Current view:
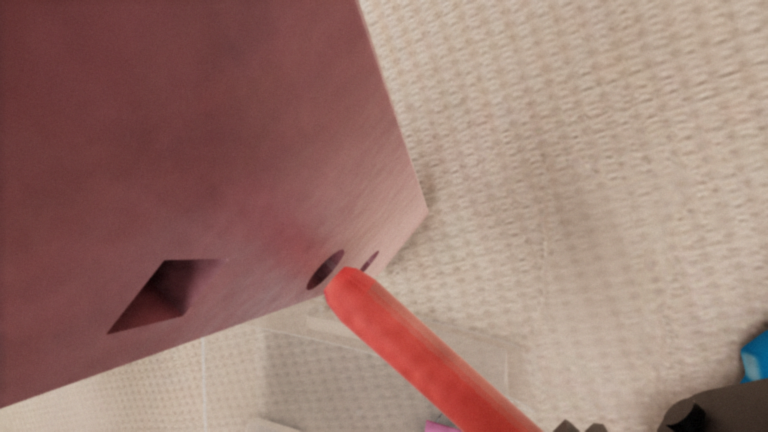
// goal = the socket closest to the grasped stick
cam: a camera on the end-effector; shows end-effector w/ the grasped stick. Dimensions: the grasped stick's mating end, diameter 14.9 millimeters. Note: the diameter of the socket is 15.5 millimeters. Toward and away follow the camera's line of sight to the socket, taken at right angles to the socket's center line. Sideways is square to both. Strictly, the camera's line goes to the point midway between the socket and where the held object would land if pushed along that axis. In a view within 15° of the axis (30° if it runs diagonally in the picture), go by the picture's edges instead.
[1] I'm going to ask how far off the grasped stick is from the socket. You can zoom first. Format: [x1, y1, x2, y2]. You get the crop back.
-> [280, 170, 510, 400]
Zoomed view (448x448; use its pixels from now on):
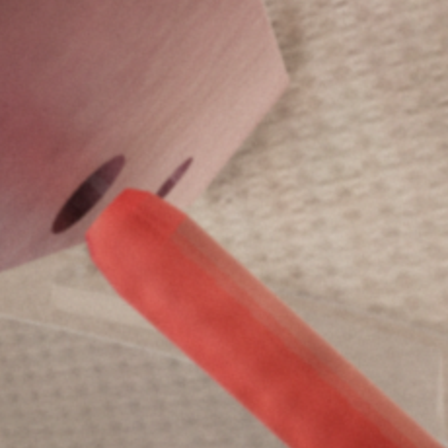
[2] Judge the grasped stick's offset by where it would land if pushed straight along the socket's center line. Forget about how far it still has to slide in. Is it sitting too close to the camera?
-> Yes
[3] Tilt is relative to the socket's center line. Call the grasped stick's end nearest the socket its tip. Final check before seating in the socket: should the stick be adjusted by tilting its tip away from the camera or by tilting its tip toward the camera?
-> It should be adjusted by tilting its tip 7° away from the camera.
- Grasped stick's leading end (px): (106,210)
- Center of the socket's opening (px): (89,194)
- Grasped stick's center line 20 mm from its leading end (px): (208,306)
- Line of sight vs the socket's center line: 76°
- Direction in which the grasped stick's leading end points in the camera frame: [-0.74, -0.66, 0.10]
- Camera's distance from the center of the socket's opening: 9.7 cm
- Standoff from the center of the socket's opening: 4 mm
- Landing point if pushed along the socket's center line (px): (84,191)
